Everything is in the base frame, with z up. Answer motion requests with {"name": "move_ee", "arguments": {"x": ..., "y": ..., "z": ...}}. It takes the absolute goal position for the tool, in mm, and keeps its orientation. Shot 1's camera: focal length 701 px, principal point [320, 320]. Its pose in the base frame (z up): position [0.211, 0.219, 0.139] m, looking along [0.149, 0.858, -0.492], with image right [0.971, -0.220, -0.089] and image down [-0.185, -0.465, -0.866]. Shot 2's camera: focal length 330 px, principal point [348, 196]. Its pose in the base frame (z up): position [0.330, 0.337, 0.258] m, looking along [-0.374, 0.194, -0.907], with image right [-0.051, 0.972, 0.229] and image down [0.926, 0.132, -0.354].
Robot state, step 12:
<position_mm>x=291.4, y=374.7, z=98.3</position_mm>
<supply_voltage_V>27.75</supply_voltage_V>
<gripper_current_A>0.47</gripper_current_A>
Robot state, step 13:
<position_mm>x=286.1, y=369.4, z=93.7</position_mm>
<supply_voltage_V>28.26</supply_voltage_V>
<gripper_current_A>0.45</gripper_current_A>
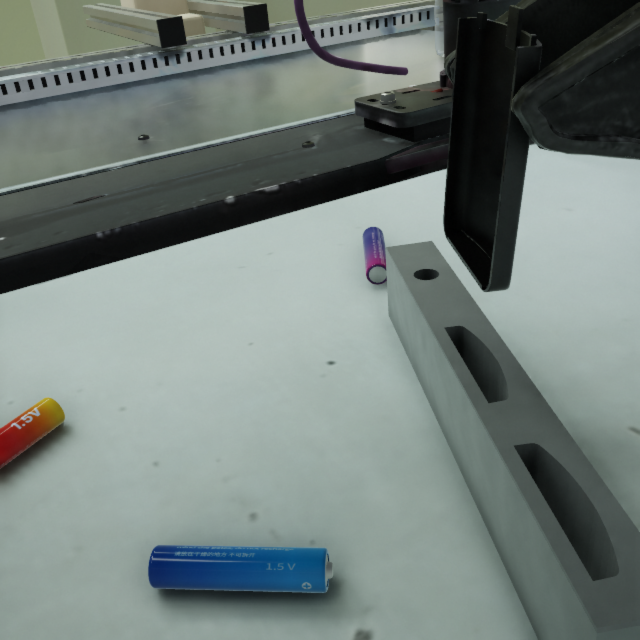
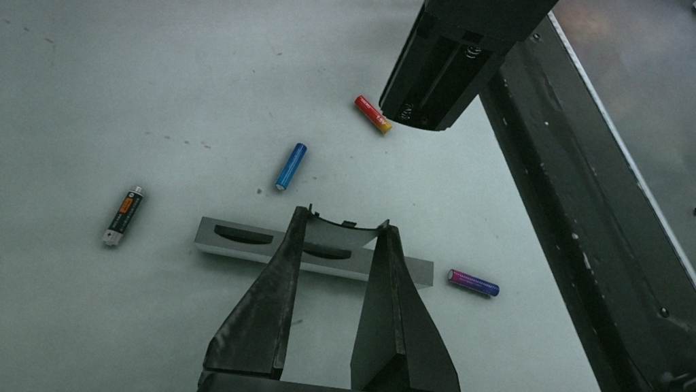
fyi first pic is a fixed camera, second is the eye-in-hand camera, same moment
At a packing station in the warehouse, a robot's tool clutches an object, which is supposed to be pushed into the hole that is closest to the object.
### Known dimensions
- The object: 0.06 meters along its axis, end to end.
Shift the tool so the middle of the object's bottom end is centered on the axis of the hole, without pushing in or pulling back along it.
{"name": "move_ee", "arguments": {"x": 286.9, "y": 368.9, "z": 93.7}}
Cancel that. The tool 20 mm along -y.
{"name": "move_ee", "arguments": {"x": 286.1, "y": 349.4, "z": 93.7}}
